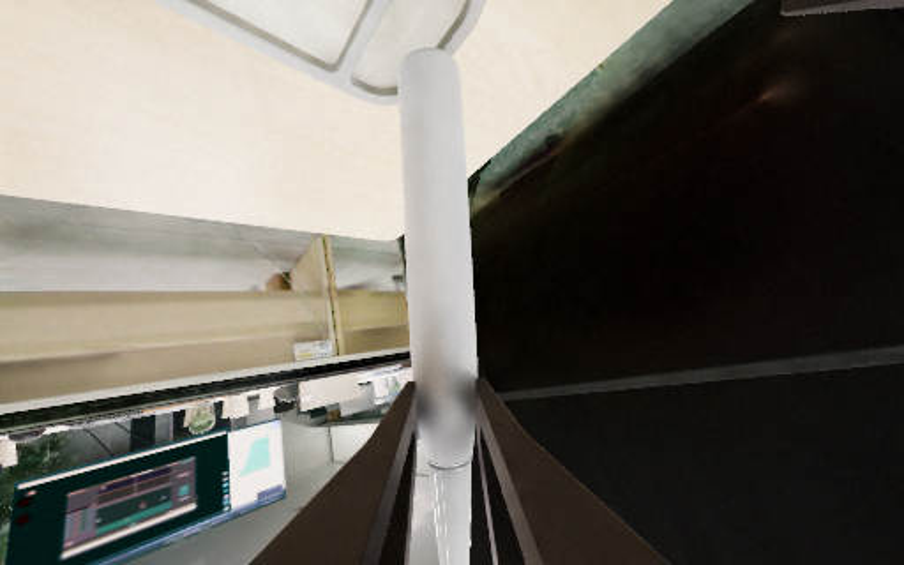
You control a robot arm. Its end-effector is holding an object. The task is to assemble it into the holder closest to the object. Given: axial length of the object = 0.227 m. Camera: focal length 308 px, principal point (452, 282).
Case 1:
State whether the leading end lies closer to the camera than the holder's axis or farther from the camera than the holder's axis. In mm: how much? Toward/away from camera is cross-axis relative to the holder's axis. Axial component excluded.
0.4 mm closer

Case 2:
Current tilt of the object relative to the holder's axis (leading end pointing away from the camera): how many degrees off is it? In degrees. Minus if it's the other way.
-9

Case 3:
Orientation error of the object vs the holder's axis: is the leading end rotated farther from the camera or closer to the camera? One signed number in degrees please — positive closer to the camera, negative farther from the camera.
9
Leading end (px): (428, 71)
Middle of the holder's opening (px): (413, 37)
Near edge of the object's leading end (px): (421, 45)
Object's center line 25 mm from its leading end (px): (432, 131)
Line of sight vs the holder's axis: 36 degrees
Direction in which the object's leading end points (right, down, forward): [-0.06, -0.99, 0.09]
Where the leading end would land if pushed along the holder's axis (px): (418, 34)
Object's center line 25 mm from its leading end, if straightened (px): (442, 121)
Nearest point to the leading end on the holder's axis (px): (423, 74)
